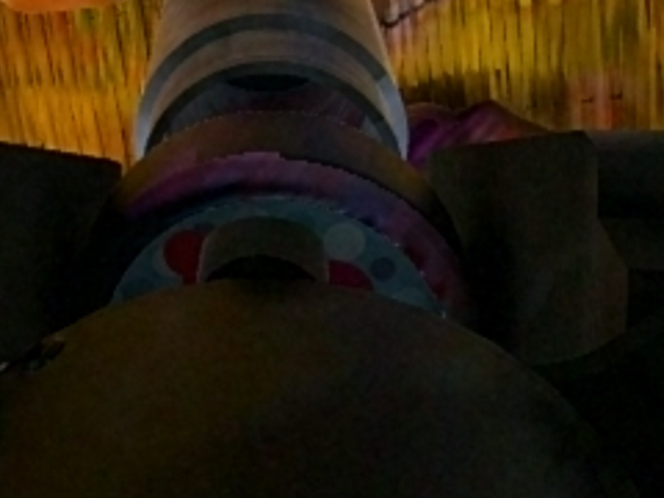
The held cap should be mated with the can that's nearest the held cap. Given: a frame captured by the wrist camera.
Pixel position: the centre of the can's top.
(271,182)

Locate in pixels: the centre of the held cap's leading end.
(272,292)

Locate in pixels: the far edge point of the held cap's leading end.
(278,464)

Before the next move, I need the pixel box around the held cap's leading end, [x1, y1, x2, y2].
[84, 109, 468, 464]

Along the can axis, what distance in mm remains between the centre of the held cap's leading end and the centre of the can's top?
28.5 mm

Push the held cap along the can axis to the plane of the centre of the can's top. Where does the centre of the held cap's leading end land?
(269,185)

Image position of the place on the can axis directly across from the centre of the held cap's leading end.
(275,288)

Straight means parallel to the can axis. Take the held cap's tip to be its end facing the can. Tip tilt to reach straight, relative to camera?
6.1° toward the camera.

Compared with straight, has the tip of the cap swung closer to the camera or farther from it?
farther

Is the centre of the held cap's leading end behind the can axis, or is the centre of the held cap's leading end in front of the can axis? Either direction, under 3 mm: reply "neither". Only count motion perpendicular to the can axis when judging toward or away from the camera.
neither

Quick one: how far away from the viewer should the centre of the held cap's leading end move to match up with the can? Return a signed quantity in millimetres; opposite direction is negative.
-0.5
